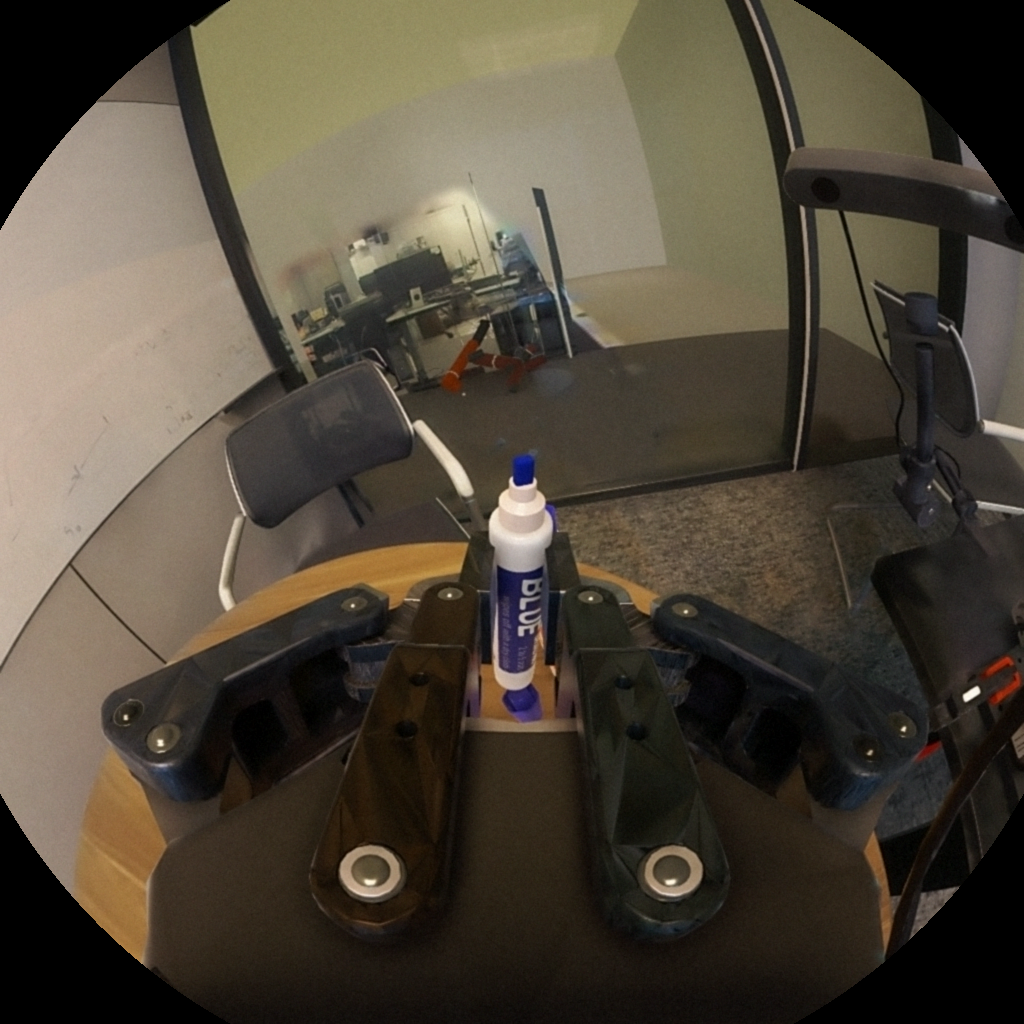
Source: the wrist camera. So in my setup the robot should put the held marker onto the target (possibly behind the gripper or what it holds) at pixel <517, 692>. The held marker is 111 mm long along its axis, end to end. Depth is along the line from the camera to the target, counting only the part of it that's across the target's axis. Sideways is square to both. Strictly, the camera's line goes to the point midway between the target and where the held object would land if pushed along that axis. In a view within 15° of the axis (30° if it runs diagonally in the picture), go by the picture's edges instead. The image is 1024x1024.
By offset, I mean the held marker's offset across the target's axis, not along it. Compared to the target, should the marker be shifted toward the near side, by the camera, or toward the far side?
Toward the far side, 7.1 mm.
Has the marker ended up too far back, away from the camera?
No
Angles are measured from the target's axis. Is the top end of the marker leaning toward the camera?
Yes
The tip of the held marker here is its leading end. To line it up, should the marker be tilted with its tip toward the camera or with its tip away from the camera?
Tilt it 9° with its tip toward the camera.
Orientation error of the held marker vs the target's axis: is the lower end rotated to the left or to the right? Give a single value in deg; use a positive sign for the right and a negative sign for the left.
-13
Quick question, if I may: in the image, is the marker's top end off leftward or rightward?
It is off 13° rightward.
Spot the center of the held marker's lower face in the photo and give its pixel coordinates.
[514, 673]
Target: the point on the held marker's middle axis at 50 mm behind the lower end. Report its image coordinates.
[517, 609]
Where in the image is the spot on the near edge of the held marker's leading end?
[522, 689]
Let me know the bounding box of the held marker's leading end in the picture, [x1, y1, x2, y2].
[494, 656, 533, 690]
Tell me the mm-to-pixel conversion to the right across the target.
2.0
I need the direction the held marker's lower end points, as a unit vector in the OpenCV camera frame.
[-0.02, 0.75, 0.66]
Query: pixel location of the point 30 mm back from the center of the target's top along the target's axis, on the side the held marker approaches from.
[501, 664]
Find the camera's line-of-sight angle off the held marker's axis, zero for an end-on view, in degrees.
26°
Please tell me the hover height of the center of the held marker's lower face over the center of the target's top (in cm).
2.99 cm
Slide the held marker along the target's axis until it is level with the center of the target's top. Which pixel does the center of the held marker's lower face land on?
[528, 700]
